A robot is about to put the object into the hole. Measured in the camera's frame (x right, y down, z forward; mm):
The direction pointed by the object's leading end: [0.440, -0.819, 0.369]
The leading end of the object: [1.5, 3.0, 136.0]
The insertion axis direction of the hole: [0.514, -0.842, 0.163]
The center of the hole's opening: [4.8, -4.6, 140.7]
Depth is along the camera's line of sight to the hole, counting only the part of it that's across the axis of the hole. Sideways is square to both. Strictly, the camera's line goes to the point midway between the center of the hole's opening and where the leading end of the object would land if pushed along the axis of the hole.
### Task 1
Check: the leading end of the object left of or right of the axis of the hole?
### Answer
right
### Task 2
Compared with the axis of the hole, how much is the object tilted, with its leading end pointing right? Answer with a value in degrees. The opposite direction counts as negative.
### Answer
-3
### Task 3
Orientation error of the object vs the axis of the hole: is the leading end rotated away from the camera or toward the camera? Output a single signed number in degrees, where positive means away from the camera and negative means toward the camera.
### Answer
12
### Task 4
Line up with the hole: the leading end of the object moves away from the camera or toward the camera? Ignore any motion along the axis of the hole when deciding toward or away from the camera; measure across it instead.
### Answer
away
